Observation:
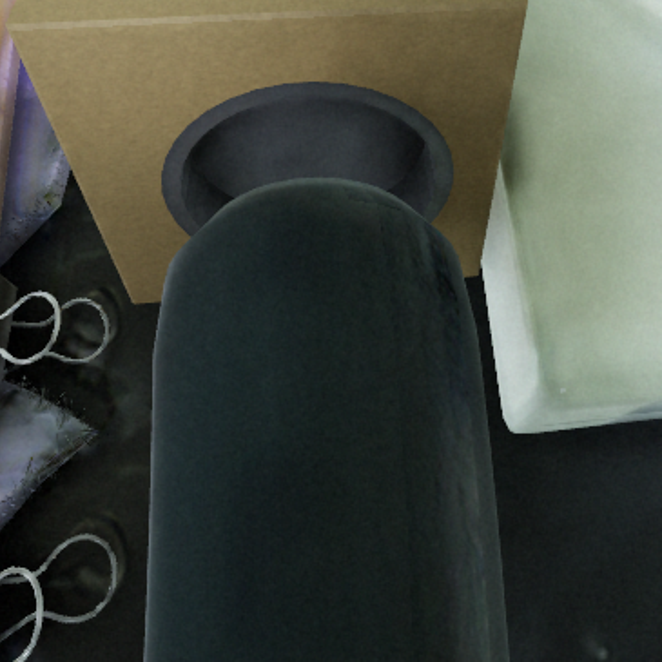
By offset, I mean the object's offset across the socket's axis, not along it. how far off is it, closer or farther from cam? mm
closer, 6.3 mm
